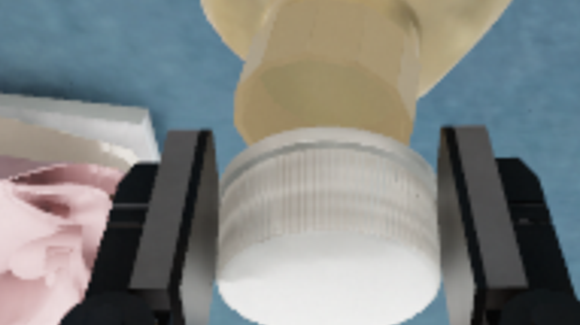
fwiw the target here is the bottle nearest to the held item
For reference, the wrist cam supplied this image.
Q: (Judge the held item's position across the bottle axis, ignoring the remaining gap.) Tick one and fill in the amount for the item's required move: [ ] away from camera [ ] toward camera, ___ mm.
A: Toward camera, 6.4 mm
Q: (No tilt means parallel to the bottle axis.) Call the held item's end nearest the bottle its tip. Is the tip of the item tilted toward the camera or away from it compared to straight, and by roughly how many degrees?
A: Toward the camera, 6°
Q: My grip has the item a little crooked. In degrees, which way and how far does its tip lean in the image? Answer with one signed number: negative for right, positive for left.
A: 10°
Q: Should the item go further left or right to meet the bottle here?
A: left
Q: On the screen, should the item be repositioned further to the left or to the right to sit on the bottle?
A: It should be repositioned further to the left.
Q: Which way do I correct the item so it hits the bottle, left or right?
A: left
